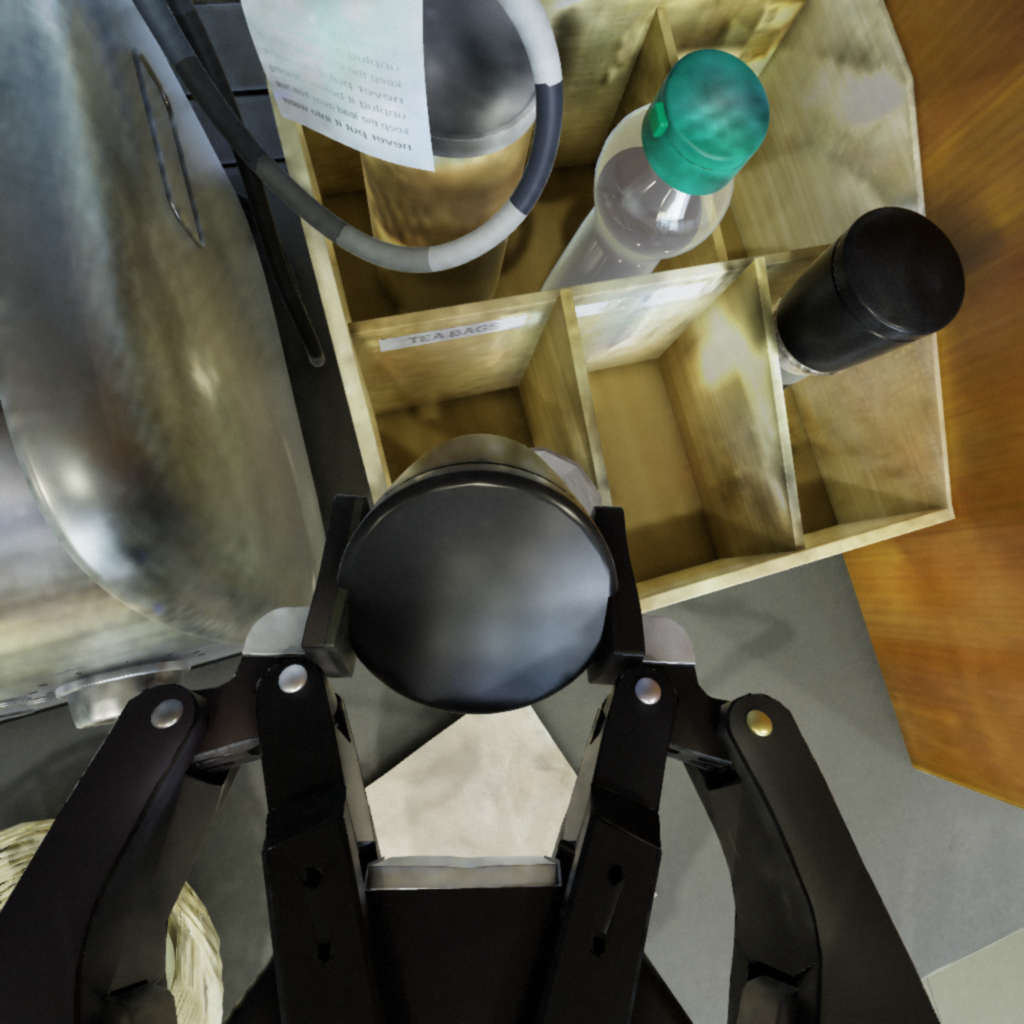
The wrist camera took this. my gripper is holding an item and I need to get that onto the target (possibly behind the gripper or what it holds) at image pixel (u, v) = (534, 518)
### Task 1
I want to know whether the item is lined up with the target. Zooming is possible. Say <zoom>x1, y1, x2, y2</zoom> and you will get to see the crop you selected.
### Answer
<zoom>160, 260, 650, 750</zoom>
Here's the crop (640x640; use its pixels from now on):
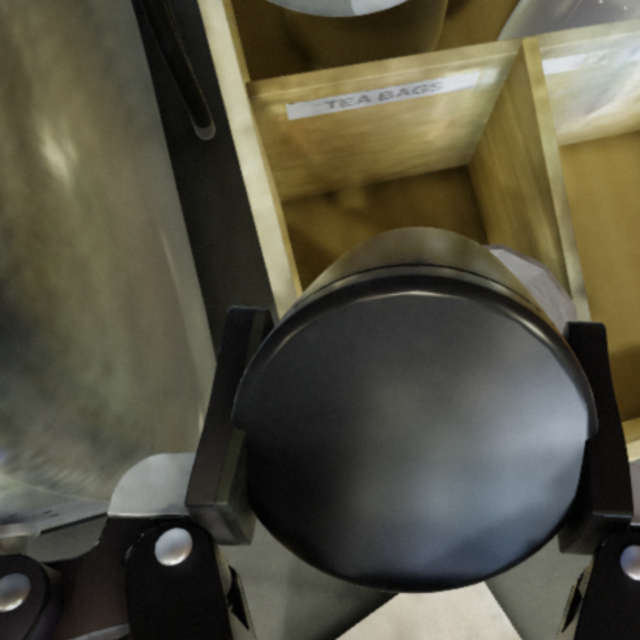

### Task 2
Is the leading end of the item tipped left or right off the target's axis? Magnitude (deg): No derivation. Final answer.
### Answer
Right, 5 degrees

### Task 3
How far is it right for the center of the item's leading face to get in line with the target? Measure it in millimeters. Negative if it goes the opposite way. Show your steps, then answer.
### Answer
Leading end at [419, 332], target at [488, 337]
Gap along the axis ≈ 12.5 mm
Pushed straight on, it lands at [414, 339]
Its miss has a component of 74.2 px left
Scale that way ≈ 3.93 px/mm
Offset = 74.2 / 3.93 = 18.9 mm
=> 18.9

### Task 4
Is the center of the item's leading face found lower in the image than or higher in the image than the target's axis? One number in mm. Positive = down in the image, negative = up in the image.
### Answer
1.1

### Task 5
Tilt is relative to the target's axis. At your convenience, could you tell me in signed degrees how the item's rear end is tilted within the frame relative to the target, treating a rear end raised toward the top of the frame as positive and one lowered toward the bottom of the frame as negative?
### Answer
-30°

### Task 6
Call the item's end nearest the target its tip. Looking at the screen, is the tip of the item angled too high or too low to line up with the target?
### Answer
Too high
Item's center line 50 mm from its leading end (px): [419, 447]
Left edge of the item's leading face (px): [309, 326]
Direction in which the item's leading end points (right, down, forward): [-0.06, -0.37, 0.93]
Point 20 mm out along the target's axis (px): [506, 324]
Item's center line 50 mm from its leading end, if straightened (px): [450, 287]
